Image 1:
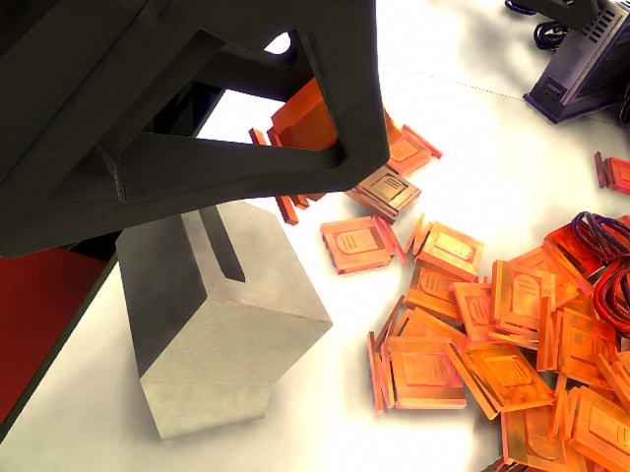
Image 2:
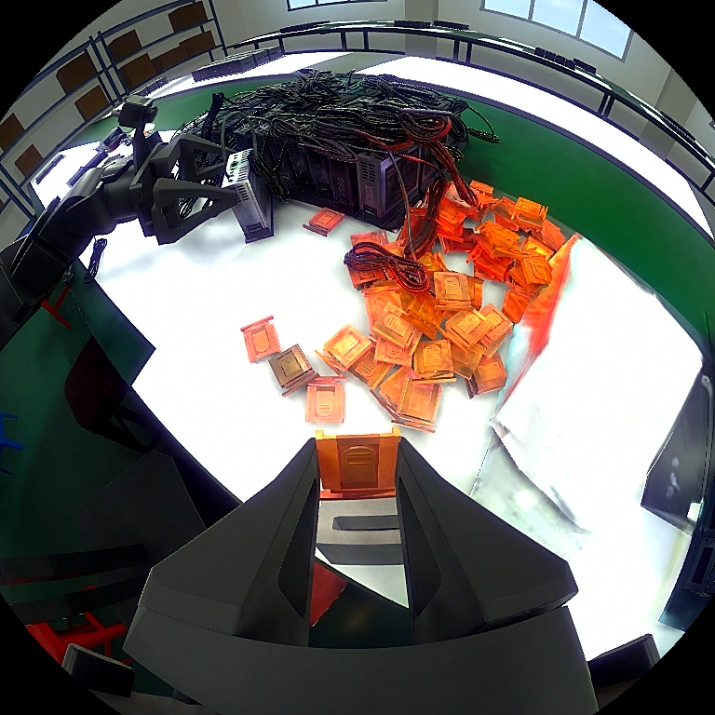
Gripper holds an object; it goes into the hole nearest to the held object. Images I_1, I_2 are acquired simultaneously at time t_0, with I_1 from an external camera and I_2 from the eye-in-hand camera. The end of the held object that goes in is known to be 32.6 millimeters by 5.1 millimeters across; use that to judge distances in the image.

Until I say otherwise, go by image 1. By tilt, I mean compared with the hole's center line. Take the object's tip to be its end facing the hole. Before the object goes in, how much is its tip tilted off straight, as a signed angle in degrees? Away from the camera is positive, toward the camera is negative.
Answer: +6°
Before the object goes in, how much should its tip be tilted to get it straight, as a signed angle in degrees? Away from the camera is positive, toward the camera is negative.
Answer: -6°
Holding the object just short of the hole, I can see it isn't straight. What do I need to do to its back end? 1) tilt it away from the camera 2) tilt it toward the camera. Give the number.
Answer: 1
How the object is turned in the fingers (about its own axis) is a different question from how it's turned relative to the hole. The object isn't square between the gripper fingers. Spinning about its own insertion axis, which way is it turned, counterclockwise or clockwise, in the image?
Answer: counterclockwise
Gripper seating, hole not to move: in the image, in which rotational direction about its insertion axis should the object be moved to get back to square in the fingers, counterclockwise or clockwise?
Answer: Clockwise
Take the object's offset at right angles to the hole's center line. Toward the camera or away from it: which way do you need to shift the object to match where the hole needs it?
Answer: Toward
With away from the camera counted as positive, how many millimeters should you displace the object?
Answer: -1 mm
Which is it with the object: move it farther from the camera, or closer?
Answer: Move it closer to the camera, 1 mm.
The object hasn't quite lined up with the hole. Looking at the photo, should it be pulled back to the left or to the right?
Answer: It should be pulled back to the left.
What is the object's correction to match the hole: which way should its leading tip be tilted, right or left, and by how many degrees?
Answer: Right, 10 degrees
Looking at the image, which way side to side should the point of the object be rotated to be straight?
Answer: Right
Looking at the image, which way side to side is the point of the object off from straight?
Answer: Left
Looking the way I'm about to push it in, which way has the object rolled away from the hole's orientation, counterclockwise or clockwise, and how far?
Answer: Counterclockwise, 8°.
